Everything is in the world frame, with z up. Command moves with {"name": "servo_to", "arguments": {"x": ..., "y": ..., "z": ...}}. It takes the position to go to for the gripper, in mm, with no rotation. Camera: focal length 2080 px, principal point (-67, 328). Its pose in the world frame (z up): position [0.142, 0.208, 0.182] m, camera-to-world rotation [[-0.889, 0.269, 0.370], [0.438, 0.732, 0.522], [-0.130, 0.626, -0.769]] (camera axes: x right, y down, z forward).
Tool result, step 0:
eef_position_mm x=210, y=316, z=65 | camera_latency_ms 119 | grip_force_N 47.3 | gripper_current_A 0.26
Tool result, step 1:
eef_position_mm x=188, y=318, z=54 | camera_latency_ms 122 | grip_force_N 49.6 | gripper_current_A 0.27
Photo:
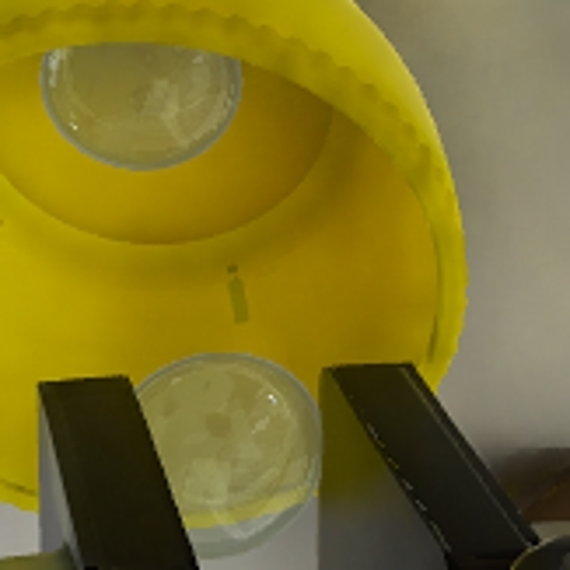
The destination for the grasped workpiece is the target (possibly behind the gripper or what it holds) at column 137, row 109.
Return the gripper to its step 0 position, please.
{"name": "servo_to", "arguments": {"x": 210, "y": 316, "z": 65}}

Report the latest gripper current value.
0.27 A
